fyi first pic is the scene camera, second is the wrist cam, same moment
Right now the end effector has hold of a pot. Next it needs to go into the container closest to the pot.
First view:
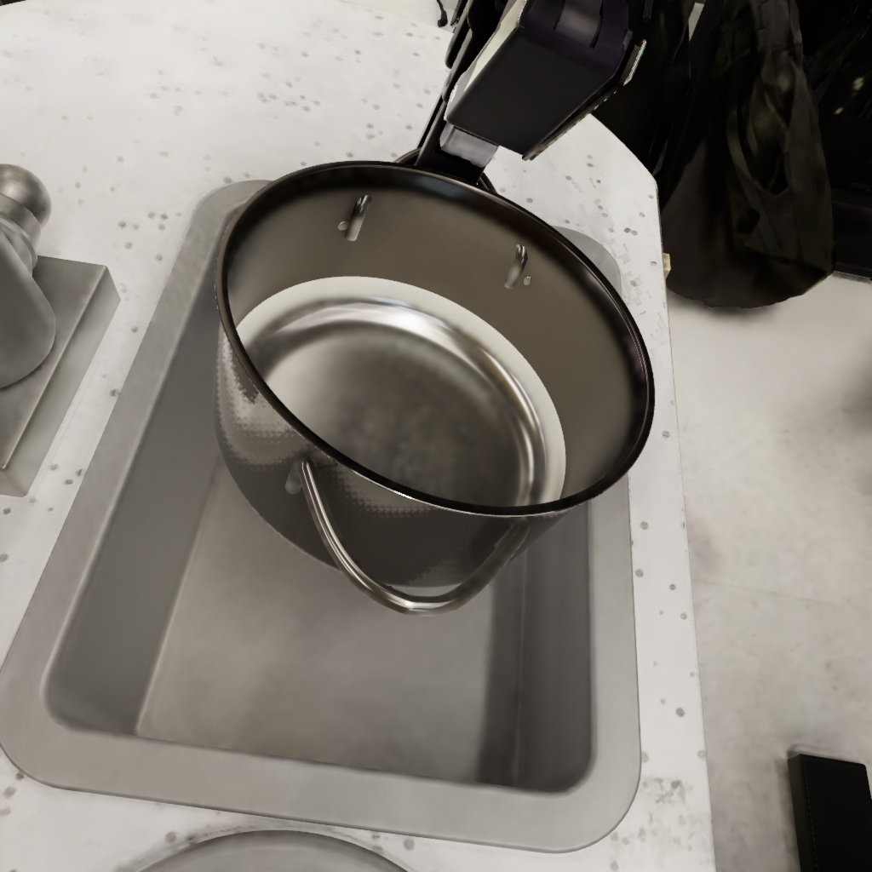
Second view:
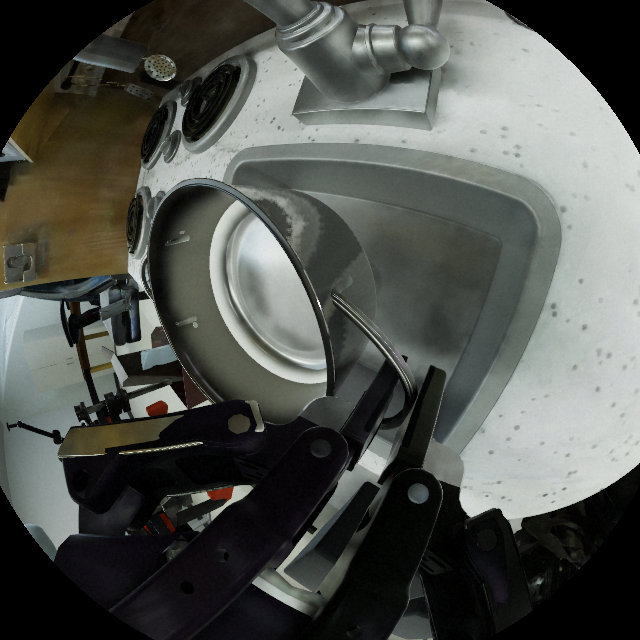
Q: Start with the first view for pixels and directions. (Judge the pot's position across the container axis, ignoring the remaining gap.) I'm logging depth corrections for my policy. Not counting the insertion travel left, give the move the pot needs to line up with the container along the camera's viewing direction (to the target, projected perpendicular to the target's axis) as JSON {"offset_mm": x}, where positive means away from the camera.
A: {"offset_mm": 10}
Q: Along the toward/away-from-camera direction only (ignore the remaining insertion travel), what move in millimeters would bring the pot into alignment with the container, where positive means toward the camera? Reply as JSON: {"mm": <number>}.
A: {"mm": -10}
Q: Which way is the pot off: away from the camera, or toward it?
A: toward
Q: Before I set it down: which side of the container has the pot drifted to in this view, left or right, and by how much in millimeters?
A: Right, 5 millimeters
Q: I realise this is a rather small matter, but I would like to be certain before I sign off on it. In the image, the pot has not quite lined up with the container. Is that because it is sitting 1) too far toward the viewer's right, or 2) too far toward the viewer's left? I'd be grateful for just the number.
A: 1
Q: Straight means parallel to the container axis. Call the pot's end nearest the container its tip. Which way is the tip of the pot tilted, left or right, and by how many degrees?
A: Left, 14 degrees
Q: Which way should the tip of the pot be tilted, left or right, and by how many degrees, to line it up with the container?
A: Right, 14 degrees
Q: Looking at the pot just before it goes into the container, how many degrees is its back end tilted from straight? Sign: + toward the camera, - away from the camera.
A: -4°
